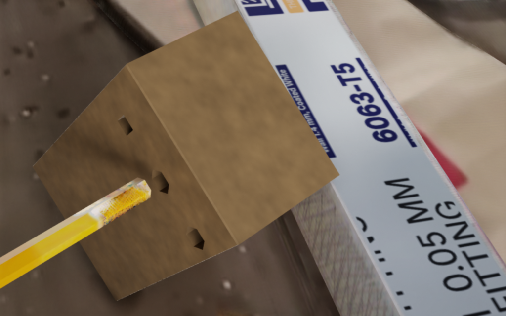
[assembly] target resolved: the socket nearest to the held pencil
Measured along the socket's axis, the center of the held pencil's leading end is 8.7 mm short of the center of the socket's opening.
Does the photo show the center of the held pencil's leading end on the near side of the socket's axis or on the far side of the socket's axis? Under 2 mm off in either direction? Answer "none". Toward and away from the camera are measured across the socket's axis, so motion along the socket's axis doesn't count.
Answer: near side
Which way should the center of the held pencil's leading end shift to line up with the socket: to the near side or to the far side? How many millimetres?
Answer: 4.2 mm to the far side
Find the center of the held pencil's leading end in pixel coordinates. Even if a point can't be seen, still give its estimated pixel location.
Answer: (144, 187)
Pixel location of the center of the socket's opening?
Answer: (160, 181)
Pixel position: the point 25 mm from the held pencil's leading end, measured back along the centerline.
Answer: (84, 222)
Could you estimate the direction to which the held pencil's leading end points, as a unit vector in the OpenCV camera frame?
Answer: [0.71, -0.44, 0.55]
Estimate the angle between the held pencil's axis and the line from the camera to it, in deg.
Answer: 64
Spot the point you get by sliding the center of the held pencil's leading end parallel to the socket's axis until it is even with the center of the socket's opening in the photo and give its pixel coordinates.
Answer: (163, 176)
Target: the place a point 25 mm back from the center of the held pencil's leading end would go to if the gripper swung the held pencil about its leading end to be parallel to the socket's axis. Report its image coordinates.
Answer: (84, 222)
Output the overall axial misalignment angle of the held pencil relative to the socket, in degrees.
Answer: 1
